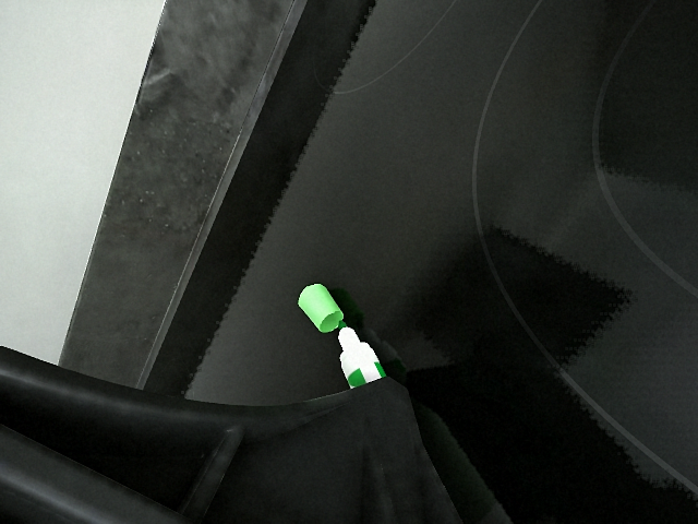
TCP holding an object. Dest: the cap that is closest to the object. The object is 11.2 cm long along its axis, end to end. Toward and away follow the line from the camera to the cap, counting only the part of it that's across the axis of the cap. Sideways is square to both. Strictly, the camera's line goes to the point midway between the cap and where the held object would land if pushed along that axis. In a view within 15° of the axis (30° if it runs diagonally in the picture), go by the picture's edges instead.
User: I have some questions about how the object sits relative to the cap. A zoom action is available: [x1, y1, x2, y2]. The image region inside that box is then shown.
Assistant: [290, 270, 400, 380]
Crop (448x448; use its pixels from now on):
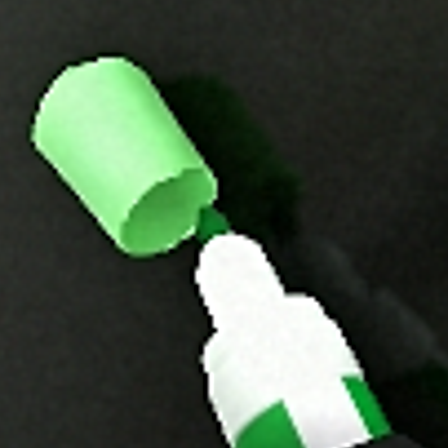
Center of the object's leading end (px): (203, 208)
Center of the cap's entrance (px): (168, 213)
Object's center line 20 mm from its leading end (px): (264, 339)
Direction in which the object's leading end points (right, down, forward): [-0.40, -0.66, 0.64]
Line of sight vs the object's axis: 61°
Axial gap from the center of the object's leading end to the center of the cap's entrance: 3 mm
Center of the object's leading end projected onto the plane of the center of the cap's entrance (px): (193, 195)
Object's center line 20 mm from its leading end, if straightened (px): (289, 319)
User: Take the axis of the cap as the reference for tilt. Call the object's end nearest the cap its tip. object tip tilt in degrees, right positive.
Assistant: 11
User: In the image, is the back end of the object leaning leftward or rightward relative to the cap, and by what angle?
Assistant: Leftward, 11°
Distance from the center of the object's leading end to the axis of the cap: 4 mm
